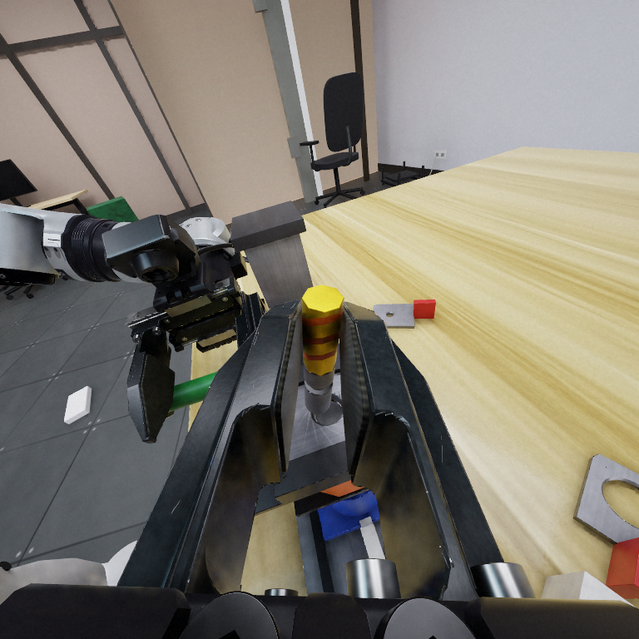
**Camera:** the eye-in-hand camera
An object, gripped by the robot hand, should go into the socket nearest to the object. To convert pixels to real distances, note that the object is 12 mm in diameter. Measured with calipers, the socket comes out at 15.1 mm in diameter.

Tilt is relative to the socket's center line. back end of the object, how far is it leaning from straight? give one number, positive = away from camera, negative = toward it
-8°
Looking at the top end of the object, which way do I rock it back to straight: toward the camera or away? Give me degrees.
Away from the camera, 8°
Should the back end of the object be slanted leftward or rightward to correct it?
It should be slanted leftward.
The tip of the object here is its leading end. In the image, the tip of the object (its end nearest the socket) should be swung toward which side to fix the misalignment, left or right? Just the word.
right
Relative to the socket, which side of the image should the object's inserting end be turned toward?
Right
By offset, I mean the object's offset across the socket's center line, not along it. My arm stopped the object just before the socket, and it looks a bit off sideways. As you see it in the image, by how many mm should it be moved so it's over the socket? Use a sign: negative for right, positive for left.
-3.5 mm
